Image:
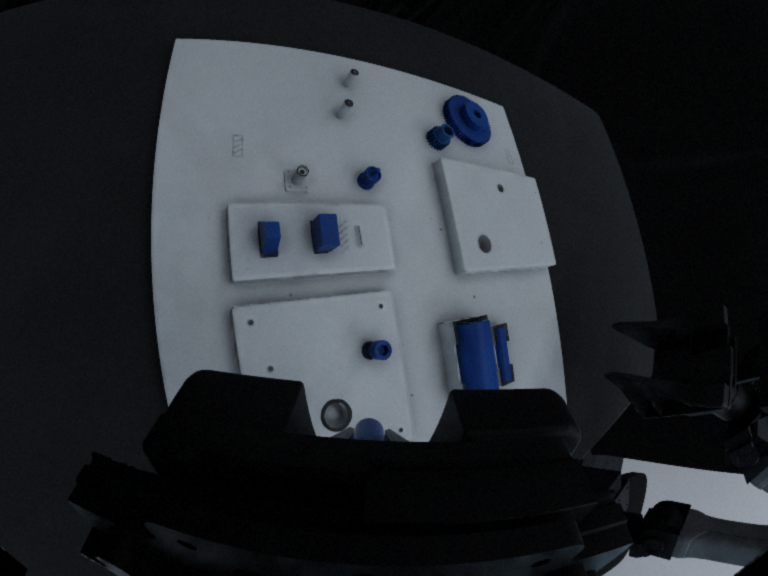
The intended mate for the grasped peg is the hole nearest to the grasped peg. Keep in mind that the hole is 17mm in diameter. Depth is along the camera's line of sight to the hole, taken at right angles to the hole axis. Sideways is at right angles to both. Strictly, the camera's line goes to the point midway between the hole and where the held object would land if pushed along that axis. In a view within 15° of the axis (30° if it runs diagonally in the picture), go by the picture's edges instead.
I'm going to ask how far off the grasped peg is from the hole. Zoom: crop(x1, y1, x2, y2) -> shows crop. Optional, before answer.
crop(280, 360, 400, 480)
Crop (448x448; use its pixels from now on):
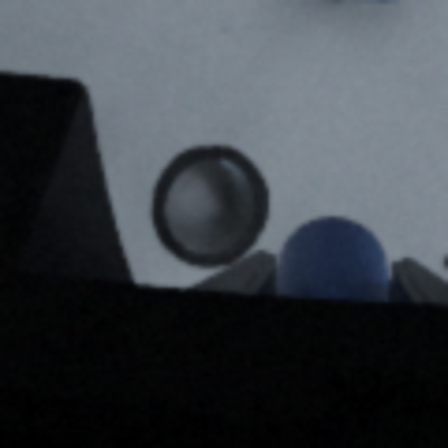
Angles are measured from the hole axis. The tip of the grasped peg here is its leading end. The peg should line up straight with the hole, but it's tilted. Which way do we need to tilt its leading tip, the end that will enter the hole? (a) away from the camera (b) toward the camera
b
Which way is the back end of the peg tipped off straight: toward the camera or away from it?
The back end is tipped toward the camera.
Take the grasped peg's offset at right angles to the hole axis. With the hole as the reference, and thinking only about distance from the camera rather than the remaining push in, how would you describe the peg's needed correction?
Closer to the camera
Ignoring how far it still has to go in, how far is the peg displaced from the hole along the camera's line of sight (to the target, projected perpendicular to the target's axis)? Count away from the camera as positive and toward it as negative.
+4.1 mm
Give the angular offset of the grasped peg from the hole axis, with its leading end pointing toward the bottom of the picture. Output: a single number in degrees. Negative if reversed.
-16
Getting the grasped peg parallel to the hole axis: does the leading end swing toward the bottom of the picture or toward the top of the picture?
Down
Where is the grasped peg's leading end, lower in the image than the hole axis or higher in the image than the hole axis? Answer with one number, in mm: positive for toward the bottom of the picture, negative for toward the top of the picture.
1.2
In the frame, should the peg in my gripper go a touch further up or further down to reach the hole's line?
up
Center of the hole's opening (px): [211, 207]
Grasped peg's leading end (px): [332, 266]
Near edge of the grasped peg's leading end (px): [285, 240]
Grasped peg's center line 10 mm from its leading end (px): [332, 287]
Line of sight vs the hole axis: 24 deg
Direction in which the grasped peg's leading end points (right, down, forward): [-0.04, 0.11, 0.99]
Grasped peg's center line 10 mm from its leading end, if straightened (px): [365, 280]
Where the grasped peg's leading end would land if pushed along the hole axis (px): [228, 222]
